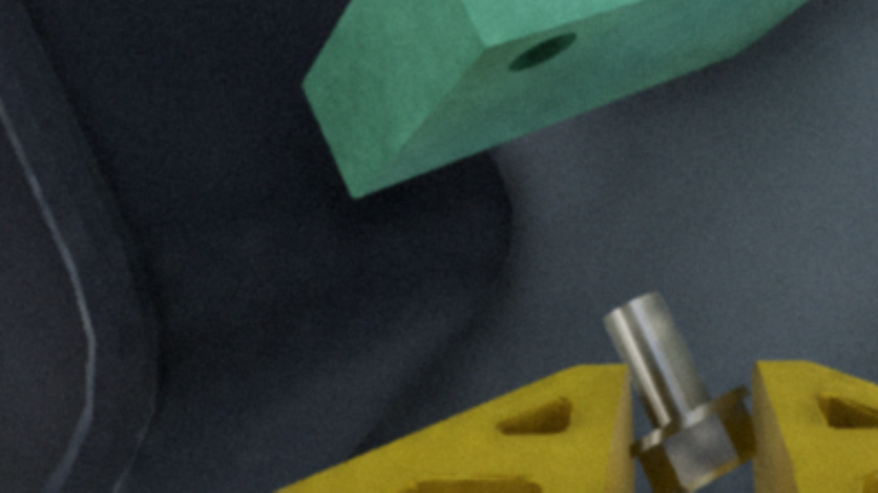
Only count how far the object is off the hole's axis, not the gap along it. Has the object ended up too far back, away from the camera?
No
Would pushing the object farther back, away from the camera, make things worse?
No
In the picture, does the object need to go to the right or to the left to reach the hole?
It needs to go to the right.
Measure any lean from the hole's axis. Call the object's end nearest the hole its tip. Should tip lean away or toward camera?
toward
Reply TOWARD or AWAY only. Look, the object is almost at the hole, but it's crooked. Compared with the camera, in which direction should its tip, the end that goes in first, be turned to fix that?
TOWARD
